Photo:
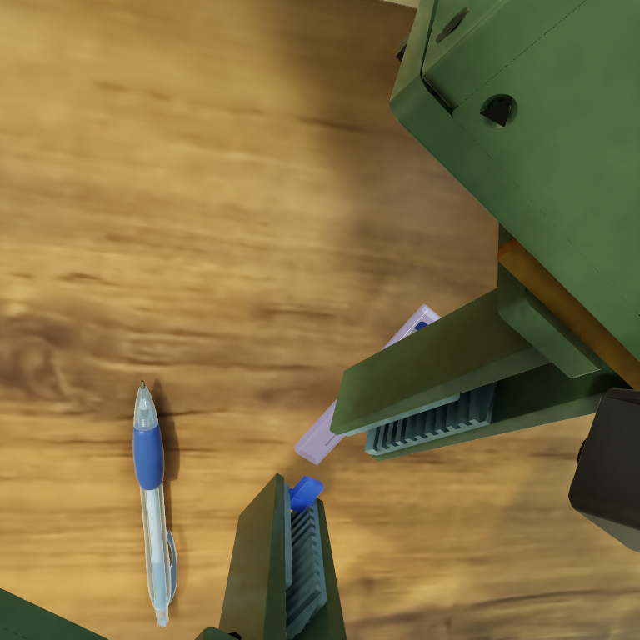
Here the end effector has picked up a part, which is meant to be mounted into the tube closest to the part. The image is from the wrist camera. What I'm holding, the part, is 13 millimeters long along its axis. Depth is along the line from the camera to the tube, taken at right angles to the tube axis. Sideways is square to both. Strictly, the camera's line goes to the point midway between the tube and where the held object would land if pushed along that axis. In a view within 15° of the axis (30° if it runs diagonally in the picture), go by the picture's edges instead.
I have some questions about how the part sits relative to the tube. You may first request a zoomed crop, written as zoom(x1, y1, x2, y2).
zoom(260, 420, 360, 520)
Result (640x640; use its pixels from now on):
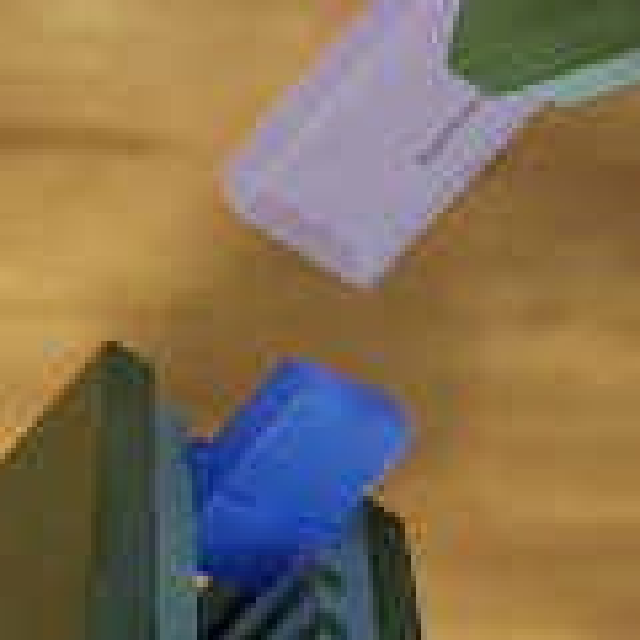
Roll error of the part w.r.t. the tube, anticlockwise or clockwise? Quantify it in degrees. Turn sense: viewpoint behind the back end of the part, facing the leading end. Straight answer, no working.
Clockwise, 13°
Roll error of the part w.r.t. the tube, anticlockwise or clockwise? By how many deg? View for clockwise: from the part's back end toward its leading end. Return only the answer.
Clockwise, 13°
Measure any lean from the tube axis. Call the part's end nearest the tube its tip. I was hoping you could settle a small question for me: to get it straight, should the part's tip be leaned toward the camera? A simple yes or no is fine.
Yes
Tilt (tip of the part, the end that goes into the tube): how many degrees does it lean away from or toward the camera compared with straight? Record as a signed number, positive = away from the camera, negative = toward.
5°
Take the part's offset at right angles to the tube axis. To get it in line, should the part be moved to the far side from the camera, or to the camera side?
To the far side from the camera, 3 mm.
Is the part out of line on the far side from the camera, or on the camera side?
On the camera side, 3 mm.
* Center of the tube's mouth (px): (293,226)
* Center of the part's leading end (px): (351,391)
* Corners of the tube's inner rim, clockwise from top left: (226,169), (350,241), (360,282), (234,210)
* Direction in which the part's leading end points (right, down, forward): [0.62, -0.77, -0.11]
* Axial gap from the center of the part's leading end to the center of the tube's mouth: 3 mm
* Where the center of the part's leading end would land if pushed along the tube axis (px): (388,352)
